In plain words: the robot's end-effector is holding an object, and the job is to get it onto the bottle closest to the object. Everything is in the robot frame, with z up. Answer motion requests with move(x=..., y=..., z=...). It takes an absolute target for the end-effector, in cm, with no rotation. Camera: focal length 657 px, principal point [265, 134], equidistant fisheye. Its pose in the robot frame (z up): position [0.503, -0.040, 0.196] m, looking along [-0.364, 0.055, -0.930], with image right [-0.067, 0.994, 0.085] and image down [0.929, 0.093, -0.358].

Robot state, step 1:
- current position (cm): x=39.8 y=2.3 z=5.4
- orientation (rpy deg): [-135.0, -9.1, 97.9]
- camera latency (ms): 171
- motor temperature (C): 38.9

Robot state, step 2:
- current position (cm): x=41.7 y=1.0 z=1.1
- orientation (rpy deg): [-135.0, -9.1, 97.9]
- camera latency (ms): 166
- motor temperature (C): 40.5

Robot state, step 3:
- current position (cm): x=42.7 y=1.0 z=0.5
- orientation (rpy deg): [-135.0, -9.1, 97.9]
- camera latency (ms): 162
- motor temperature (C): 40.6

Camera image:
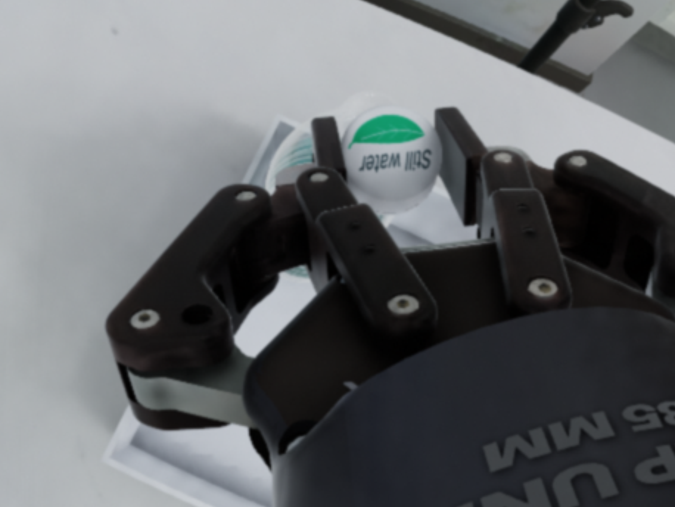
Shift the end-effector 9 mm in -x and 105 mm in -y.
move(x=41.8, y=-9.5, z=0.5)
